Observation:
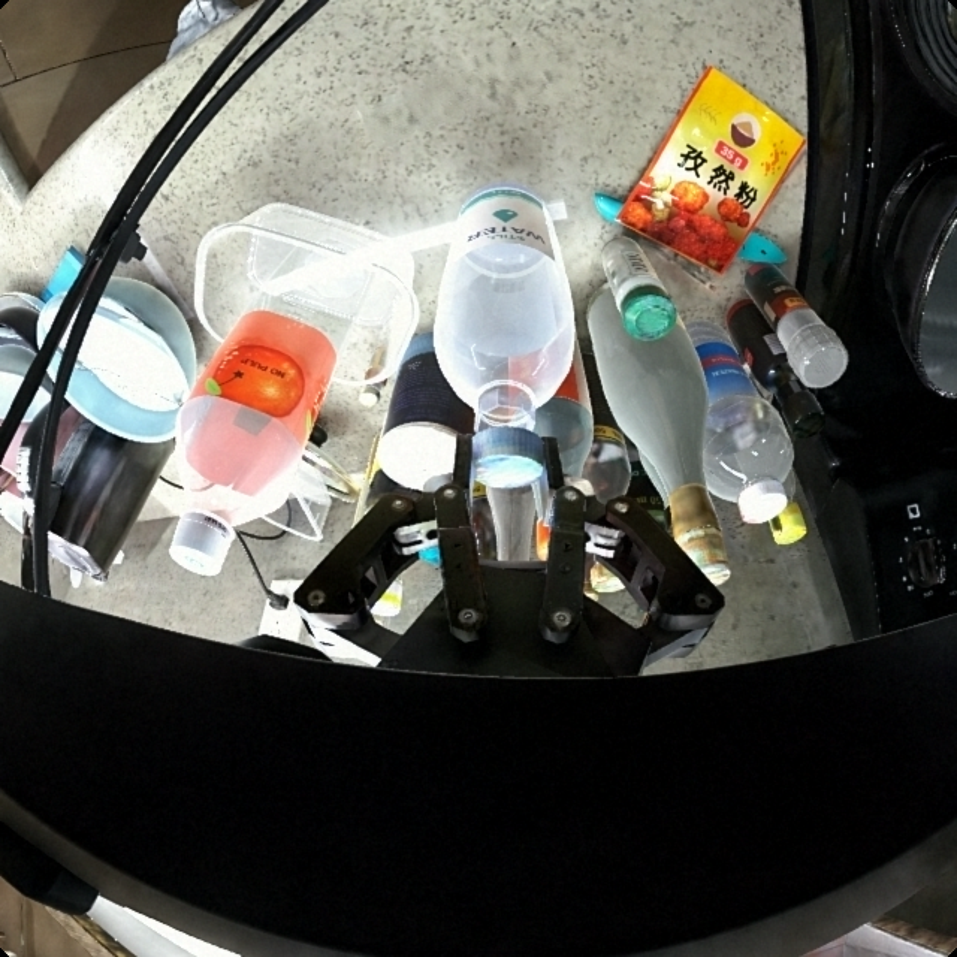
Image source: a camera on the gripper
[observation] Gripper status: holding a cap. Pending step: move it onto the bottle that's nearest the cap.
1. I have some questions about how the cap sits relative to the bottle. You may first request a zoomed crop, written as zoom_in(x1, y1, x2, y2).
zoom_in(440, 370, 590, 520)
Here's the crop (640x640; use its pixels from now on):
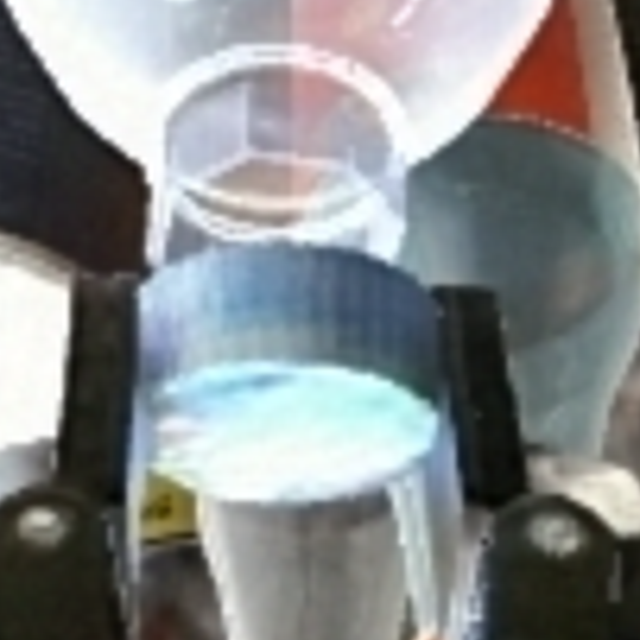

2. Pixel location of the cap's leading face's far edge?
(283, 393)

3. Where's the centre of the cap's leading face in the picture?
(284, 321)

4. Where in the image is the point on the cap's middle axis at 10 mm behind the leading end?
(284, 405)

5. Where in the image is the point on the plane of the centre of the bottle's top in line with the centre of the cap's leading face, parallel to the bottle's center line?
(284, 279)

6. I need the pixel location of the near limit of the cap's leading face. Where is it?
(285, 237)

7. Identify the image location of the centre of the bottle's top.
(275, 242)

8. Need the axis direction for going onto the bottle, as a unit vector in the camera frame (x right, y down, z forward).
[0.04, -0.79, 0.61]

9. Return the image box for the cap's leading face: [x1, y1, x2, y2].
[128, 238, 441, 393]

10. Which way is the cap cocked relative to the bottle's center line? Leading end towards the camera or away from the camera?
towards

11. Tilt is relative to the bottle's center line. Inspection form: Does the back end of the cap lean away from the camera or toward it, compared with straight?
The back end leans 12° away from the camera.

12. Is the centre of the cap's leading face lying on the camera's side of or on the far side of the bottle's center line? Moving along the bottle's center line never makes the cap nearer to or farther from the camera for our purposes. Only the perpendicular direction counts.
far side

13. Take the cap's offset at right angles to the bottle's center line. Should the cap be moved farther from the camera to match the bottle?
No

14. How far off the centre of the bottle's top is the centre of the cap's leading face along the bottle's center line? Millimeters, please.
6.0 mm

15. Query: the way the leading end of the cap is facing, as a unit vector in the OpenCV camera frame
[0.03, -0.90, 0.43]
